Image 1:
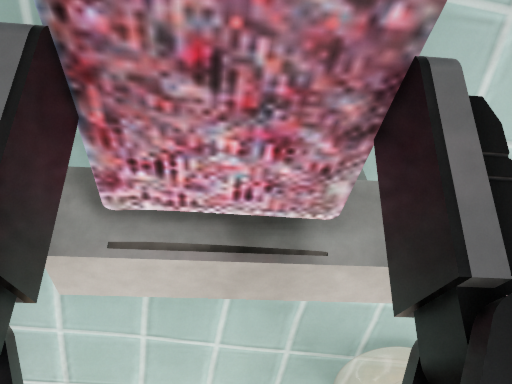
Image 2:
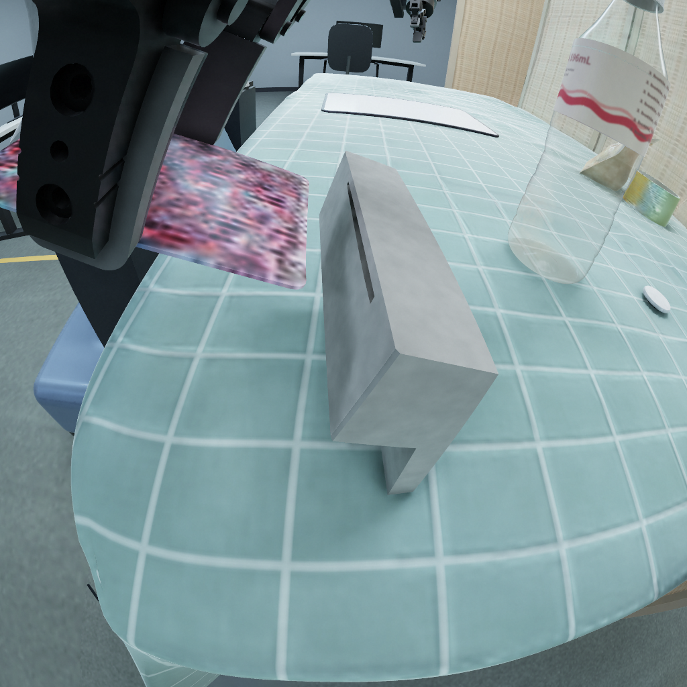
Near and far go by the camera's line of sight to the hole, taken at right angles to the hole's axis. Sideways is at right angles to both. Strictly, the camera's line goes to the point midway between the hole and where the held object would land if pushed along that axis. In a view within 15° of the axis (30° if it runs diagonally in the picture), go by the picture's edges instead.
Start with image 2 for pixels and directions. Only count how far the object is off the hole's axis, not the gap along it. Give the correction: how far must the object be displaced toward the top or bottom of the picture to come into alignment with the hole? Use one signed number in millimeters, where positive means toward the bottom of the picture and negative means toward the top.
-2.3 mm

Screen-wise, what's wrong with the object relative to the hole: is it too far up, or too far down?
It's too far down on the screen.

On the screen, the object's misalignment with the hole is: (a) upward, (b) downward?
(b) downward

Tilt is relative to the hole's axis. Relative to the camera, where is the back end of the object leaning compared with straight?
Toward the camera

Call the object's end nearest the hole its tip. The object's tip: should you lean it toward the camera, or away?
toward

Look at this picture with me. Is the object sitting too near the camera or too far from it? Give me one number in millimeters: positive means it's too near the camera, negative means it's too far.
-1.6 mm

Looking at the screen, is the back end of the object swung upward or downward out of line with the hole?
upward
